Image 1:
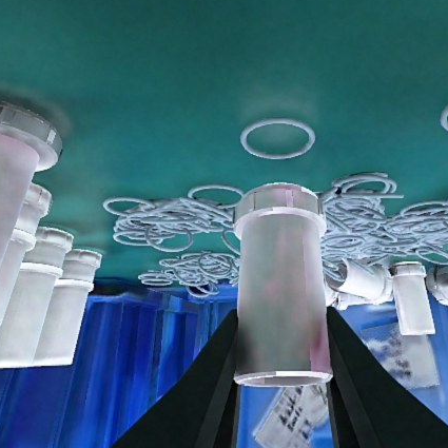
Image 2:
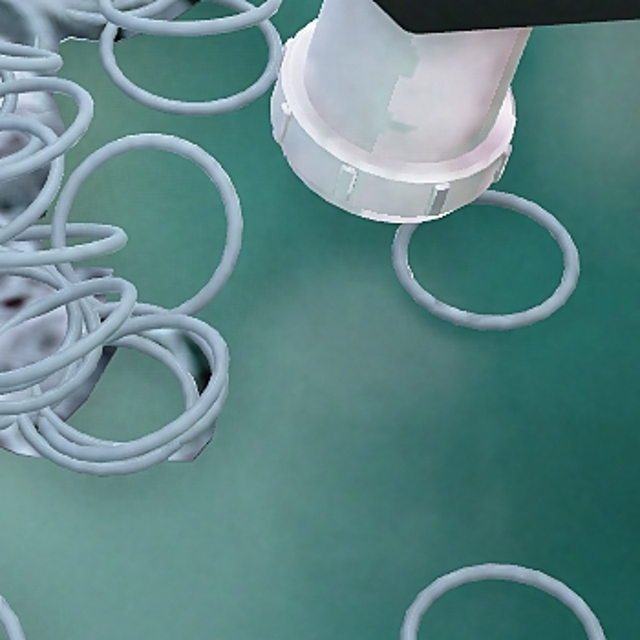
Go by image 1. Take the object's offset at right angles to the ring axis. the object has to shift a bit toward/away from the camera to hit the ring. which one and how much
toward, 15.4 mm
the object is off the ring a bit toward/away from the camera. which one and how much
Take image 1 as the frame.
away, 15.4 mm
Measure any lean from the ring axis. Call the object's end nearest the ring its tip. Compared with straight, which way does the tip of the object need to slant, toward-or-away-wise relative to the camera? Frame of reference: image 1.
Toward the camera
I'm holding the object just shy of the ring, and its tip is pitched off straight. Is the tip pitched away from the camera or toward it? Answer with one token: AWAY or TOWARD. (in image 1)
AWAY
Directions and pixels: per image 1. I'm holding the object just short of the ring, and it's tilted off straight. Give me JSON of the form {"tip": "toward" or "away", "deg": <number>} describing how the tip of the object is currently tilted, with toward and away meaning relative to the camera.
{"tip": "away", "deg": 9}
